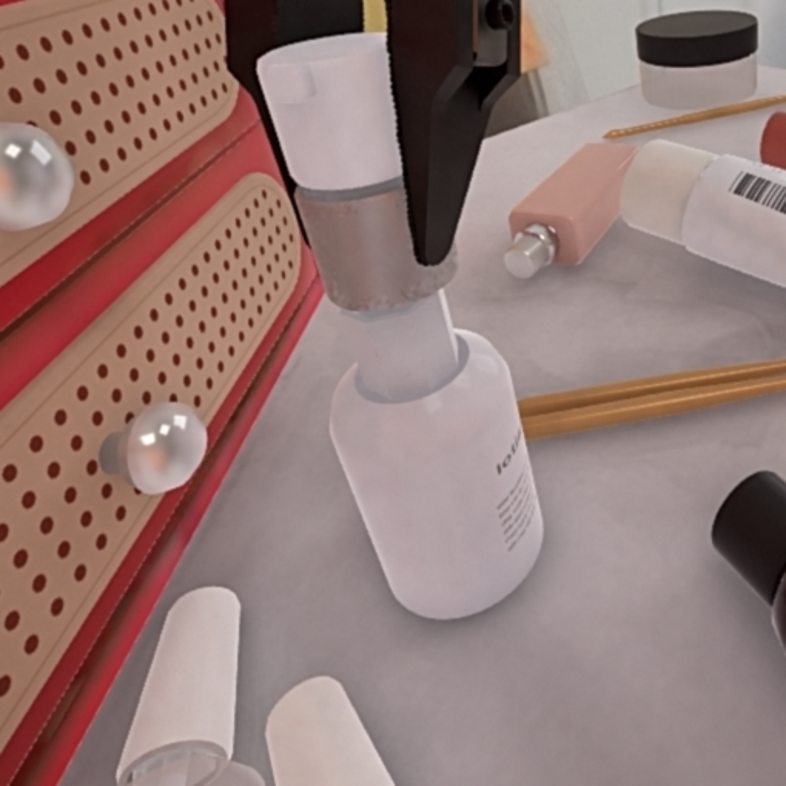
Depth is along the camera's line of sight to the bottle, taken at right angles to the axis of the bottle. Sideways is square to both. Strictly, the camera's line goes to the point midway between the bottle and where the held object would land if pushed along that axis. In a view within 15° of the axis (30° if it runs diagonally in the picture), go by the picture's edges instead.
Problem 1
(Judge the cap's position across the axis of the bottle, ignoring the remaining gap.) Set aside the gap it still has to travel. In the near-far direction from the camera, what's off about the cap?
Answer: It's too near the camera.
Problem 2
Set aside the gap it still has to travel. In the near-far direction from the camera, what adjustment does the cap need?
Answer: Move it farther from the camera.
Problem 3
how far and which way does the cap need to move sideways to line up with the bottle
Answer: 1.7 mm left
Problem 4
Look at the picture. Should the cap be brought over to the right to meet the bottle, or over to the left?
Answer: left
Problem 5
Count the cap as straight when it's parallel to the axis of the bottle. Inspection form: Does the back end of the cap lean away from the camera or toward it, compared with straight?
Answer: The back end leans 2° away from the camera.
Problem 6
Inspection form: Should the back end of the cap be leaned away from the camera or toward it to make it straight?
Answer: The back end should be leaned 2° toward the camera.
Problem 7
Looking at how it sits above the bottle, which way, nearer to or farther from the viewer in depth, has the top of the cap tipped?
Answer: Away from the viewer
